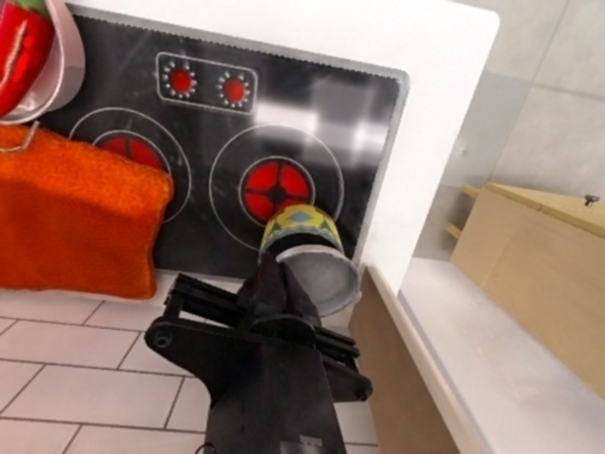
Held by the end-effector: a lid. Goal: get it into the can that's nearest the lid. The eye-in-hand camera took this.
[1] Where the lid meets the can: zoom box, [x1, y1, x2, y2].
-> [220, 220, 390, 390]
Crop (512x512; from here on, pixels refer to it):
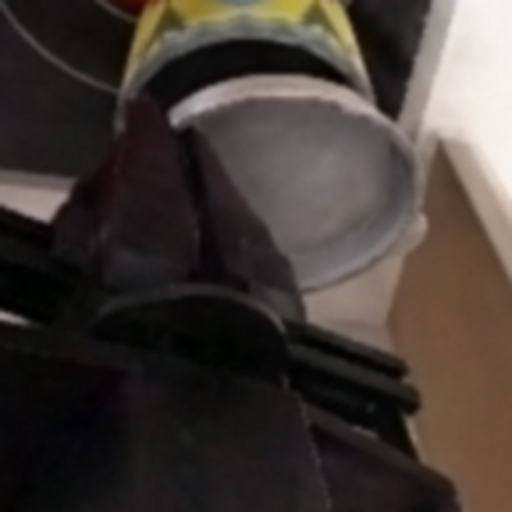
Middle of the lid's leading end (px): (269, 173)
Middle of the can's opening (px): (247, 155)
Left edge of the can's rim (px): (119, 163)
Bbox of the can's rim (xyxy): [118, 39, 374, 258]
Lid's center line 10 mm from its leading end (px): (273, 208)
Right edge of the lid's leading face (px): (399, 163)
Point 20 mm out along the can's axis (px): (249, 209)
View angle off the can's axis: 33°
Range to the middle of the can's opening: 18.9 cm
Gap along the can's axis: 6.6 mm
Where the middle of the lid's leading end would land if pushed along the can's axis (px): (268, 156)
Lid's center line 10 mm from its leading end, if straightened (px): (271, 200)
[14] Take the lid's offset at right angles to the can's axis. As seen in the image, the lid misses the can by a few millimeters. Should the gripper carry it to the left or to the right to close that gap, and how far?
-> To the left, 4.6 mm
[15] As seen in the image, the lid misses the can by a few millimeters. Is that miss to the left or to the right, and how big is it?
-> To the right, 4.6 mm
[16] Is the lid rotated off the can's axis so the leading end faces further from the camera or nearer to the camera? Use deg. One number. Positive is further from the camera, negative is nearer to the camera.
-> -13
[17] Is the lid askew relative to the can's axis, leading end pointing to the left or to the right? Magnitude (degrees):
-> Left, 1°
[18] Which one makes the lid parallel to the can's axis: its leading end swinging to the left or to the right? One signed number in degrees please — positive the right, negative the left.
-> 1
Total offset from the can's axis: 4.7 mm
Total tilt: 13°
